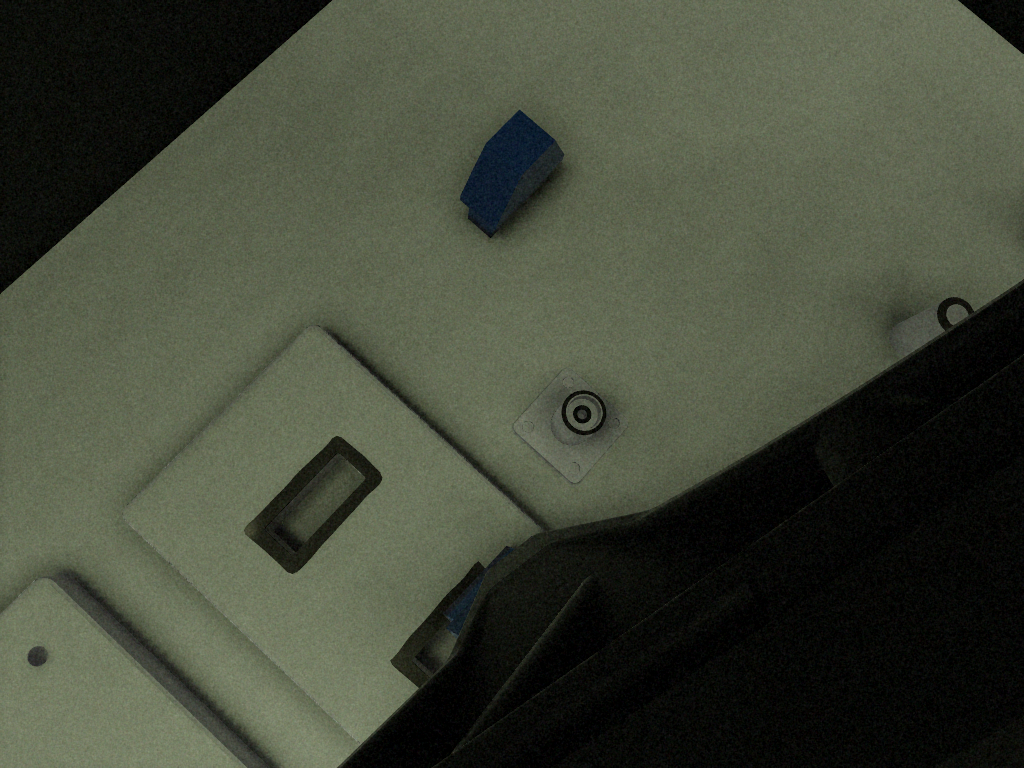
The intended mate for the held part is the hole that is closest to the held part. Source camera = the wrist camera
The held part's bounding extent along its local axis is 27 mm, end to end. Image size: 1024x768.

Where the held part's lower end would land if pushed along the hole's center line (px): [488, 593]
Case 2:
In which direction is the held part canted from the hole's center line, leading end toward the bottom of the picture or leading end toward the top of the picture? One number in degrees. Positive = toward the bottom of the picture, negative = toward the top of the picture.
-7.9
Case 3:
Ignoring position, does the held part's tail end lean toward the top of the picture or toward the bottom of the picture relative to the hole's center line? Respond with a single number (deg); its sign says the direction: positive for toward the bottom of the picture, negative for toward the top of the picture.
+7.9
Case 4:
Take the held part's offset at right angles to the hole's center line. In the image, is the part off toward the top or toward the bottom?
Top
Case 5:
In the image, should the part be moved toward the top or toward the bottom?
Bottom
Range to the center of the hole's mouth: 16.7 cm
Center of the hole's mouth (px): [465, 640]
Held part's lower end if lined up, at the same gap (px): [467, 642]
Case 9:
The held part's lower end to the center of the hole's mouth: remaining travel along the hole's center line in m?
Can't tell exactly when looking along the axis: probably 0.0000 to 0.0170 m. A side view would settle it.
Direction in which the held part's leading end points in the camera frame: [-0.39, 0.05, 0.92]
